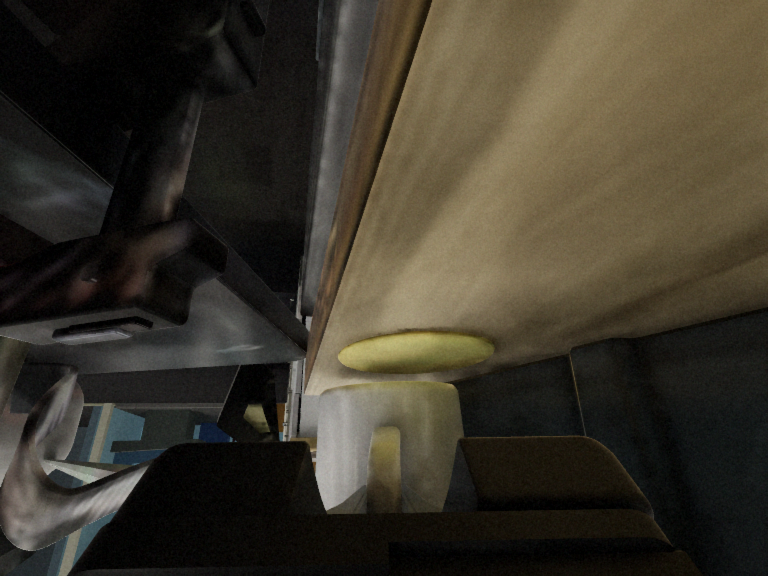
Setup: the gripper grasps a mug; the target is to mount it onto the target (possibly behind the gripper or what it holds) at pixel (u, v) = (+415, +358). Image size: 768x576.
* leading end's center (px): x=388, y=388
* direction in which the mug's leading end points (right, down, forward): [-0.04, -0.93, 0.36]
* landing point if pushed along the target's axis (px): x=387, y=373
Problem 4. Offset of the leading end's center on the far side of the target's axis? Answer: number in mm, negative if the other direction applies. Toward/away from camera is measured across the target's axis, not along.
30.9
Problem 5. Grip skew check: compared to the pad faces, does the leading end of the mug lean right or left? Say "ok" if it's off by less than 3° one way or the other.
ok
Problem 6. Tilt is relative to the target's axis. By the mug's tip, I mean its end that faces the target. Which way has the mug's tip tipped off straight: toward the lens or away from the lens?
Toward the lens, by 4°.
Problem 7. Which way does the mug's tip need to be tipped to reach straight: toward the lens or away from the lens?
Away from the lens, by 4°.
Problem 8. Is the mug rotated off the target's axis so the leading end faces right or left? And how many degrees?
0°
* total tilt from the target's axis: 4°
